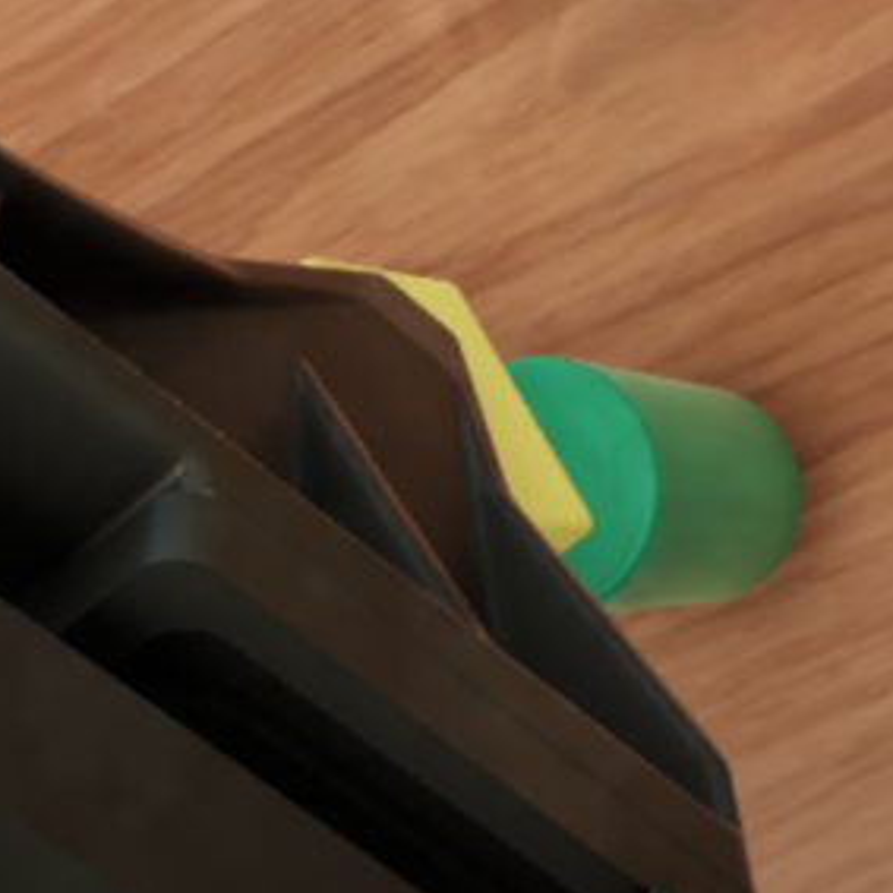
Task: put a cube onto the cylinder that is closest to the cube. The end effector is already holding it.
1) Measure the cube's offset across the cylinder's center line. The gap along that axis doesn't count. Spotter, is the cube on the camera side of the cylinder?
No
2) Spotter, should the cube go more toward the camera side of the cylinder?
Yes
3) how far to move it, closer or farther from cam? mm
closer, 3.0 mm
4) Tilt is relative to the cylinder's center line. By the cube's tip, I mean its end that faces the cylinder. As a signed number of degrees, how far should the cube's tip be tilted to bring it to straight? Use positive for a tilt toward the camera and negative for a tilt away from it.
-5.4°
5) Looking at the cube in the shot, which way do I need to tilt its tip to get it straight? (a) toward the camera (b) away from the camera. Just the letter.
b
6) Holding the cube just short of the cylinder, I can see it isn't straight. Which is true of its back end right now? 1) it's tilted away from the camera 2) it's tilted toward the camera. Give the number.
1
